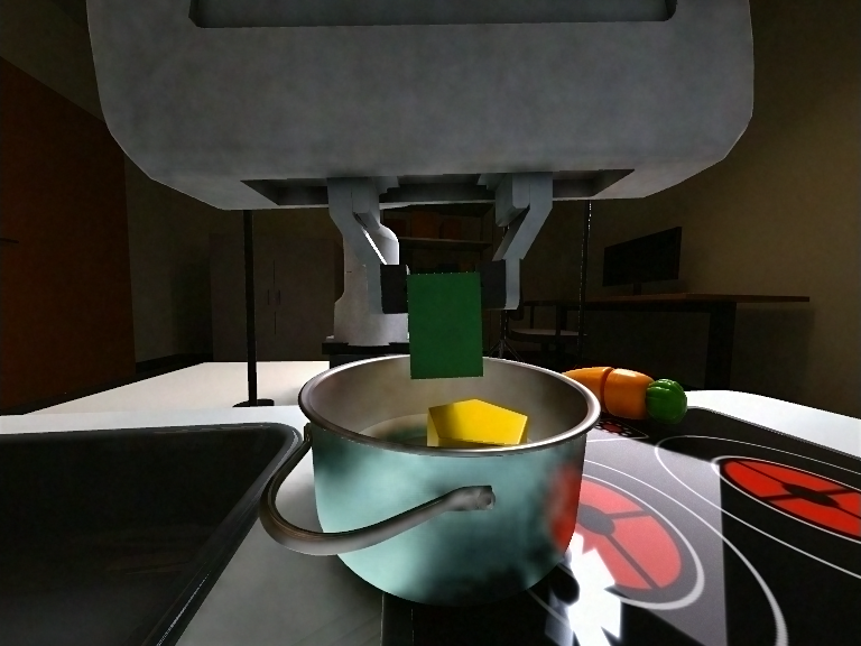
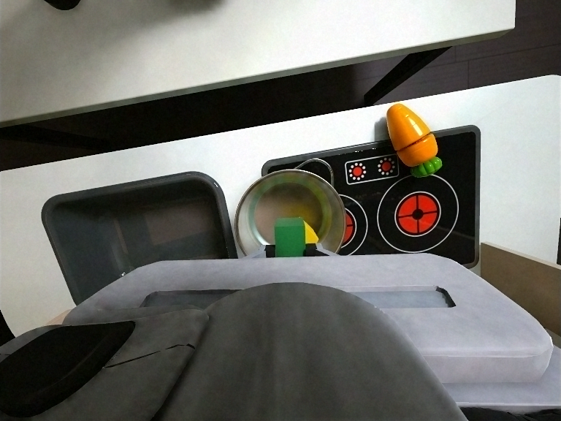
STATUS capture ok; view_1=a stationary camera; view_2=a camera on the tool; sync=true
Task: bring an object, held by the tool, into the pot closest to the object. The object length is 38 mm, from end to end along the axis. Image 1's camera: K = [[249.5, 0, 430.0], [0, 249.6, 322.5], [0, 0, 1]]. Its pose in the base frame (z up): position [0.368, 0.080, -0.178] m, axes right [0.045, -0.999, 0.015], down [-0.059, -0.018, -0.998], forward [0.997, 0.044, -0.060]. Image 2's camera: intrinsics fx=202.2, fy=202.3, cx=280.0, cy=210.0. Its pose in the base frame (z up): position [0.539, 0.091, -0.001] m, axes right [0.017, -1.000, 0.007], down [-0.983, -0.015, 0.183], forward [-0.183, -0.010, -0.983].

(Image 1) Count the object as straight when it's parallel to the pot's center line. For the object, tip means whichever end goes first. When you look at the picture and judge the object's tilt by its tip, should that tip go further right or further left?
The tip should go further left.
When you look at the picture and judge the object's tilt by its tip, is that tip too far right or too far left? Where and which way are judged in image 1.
The tip is too far right.
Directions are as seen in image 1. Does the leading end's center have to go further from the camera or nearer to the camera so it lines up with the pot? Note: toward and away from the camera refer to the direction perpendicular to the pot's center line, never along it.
further
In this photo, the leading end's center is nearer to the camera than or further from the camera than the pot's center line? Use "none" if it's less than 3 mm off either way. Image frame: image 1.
nearer
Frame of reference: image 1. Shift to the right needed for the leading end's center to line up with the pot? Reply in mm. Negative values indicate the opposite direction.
+1
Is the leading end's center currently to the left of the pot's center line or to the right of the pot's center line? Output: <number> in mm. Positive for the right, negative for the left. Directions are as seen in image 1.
-1
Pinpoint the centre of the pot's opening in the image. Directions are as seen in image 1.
[444, 377]
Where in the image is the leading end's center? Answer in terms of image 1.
[443, 367]
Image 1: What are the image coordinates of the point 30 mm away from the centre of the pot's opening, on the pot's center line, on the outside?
[446, 313]
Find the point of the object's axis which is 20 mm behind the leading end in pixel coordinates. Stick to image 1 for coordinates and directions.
[441, 321]
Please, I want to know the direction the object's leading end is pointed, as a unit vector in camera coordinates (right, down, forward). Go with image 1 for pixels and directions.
[0.04, 1.00, 0.03]
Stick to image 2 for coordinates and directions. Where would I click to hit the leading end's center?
[290, 235]
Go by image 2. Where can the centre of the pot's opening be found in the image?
[291, 226]
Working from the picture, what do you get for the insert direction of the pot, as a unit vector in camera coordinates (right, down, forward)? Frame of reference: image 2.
[-0.01, -0.18, 0.98]
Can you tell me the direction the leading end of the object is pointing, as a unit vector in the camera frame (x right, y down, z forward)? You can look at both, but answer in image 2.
[0.05, -0.16, 0.99]
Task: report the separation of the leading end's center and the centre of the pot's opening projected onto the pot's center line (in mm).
7
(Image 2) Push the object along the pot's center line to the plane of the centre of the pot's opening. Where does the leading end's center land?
[290, 233]
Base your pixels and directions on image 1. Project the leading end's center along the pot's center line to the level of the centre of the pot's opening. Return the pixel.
[443, 382]
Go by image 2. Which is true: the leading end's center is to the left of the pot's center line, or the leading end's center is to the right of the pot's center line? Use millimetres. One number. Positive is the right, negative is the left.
-2
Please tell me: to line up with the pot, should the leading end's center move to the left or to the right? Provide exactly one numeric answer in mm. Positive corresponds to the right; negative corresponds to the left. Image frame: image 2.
+2
